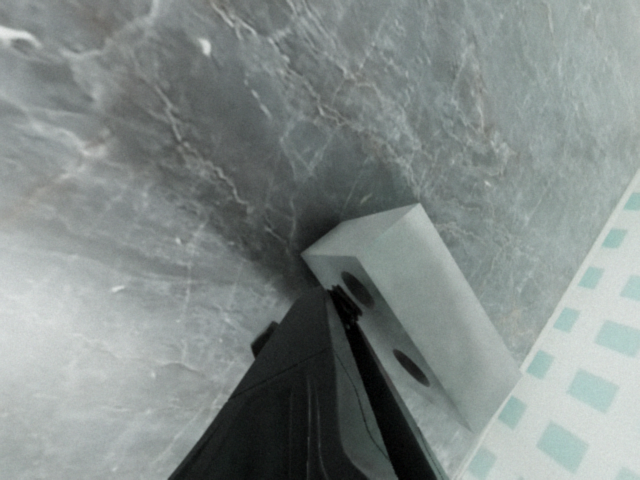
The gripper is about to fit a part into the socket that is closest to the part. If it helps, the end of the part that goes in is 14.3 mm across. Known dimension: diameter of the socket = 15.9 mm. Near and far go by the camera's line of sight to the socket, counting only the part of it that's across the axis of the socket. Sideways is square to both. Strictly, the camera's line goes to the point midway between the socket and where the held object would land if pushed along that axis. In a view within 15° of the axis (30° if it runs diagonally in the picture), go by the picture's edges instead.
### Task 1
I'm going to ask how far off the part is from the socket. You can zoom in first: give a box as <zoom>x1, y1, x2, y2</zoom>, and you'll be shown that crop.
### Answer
<zoom>310, 250, 410, 350</zoom>
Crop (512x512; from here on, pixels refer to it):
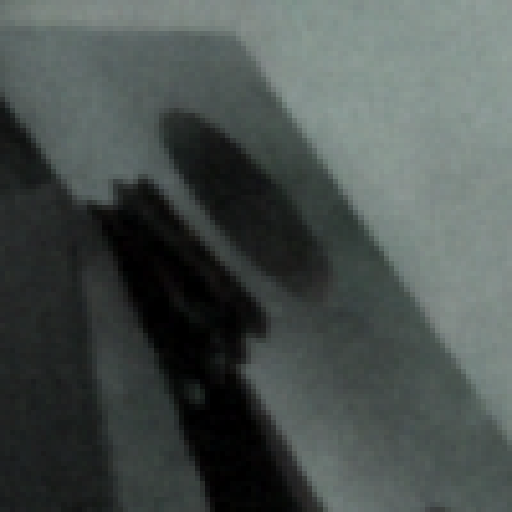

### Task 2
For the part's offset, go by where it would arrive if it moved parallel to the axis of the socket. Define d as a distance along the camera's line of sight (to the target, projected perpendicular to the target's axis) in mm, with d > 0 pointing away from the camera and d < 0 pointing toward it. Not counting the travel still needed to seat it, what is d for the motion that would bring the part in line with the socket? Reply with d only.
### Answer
-2.3

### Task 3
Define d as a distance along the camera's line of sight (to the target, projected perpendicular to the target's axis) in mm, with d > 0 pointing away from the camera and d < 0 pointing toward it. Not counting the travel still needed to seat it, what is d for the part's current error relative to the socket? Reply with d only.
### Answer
2.3

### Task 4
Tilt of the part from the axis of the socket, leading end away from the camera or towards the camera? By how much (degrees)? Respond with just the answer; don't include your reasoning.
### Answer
Towards, 15 deg
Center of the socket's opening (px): (243, 206)
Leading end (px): (208, 246)
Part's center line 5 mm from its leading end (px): (150, 298)
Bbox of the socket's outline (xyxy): [158, 106, 336, 306]
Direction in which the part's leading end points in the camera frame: [0.75, -0.66, 0.04]
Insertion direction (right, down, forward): [0.76, -0.58, 0.29]
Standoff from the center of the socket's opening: 2.8 mm
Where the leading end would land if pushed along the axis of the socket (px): (240, 217)
